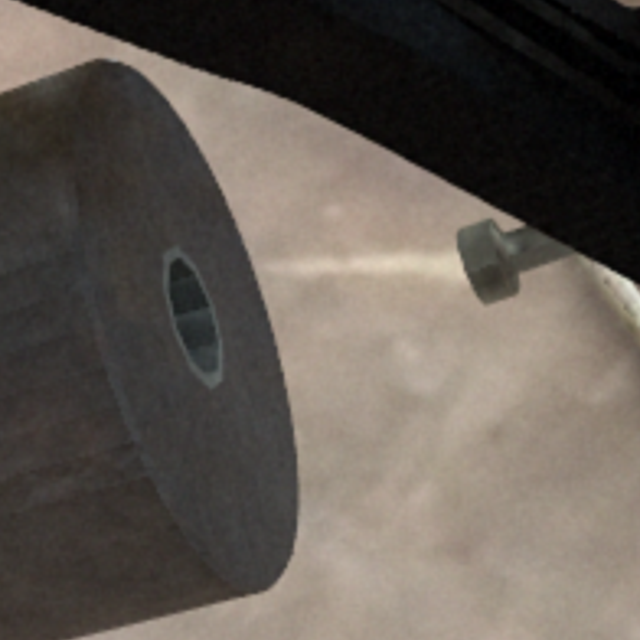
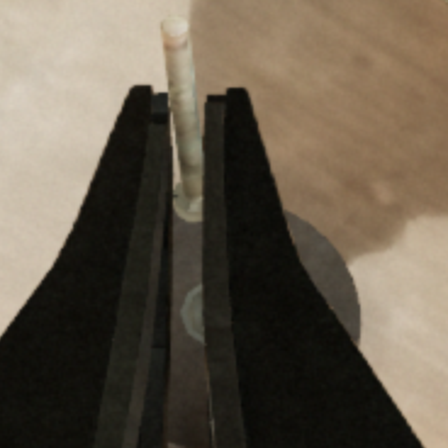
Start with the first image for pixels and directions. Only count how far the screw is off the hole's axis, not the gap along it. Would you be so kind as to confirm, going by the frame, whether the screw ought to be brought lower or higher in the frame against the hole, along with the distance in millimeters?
Higher, 2.5 mm
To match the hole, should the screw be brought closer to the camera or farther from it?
Closer
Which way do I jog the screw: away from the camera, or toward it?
toward
